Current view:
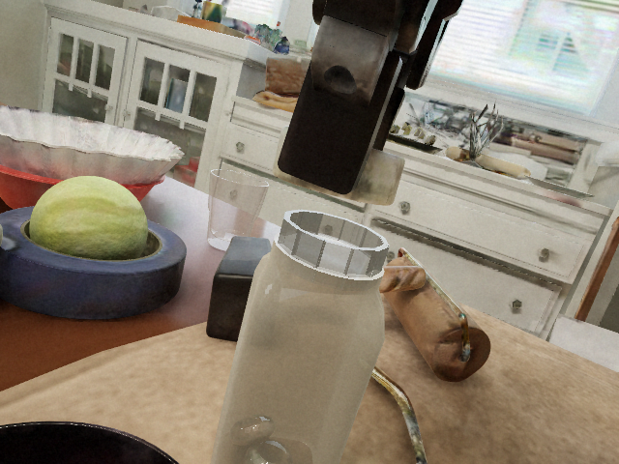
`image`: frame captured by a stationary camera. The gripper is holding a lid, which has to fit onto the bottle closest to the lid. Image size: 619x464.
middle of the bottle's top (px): (336, 228)
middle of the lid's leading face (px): (331, 189)
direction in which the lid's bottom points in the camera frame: [-0.24, 0.95, 0.19]
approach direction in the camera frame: [-0.26, 0.92, 0.28]
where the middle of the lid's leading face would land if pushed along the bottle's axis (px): (322, 220)
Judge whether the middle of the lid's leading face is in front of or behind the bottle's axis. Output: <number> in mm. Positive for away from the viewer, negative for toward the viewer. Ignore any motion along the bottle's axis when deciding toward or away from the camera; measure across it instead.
4
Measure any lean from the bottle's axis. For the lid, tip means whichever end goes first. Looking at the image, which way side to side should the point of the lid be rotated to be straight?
Left
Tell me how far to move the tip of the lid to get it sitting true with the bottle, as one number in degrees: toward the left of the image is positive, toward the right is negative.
2°
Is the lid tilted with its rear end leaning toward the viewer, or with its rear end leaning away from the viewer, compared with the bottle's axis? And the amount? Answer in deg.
away, 5 deg
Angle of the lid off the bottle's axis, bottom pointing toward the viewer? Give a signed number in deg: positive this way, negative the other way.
5
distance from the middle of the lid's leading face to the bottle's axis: 7 mm
